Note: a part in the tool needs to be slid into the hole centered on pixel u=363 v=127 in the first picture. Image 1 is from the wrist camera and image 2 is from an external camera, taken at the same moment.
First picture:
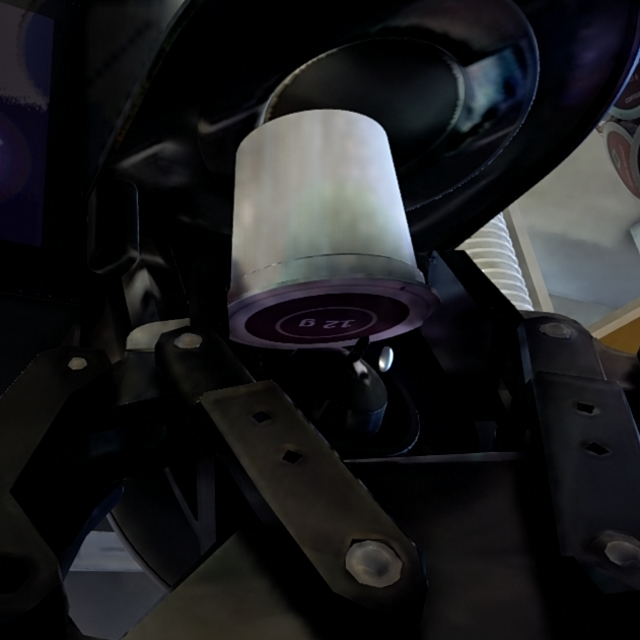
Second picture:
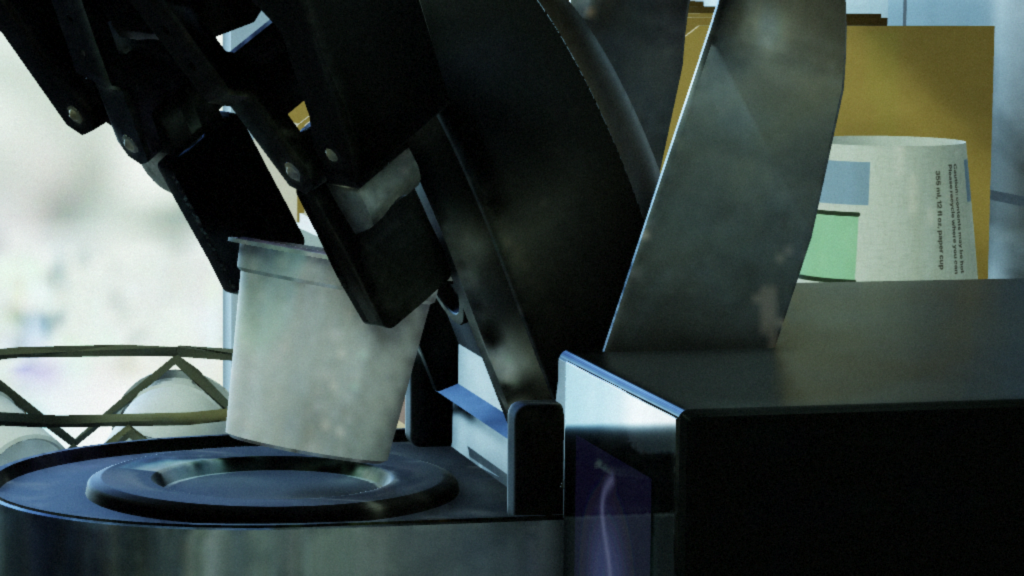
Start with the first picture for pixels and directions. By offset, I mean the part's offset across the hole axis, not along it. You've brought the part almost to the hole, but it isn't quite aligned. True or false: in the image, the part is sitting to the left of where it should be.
True
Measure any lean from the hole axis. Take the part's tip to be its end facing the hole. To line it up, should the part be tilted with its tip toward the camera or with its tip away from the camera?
Tilt it 11° with its tip away from the camera.
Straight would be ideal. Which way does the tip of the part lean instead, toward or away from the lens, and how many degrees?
Toward the lens, 11°
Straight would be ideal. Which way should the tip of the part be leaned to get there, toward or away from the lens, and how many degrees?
Away from the lens, 11°
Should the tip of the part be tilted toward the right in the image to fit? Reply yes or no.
no
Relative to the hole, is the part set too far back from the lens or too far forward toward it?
Too far forward toward the lens, 6.0 mm.
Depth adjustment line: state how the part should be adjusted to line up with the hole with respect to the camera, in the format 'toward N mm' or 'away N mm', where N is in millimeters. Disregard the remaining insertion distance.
away 6.0 mm
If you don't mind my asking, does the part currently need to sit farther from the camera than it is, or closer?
farther
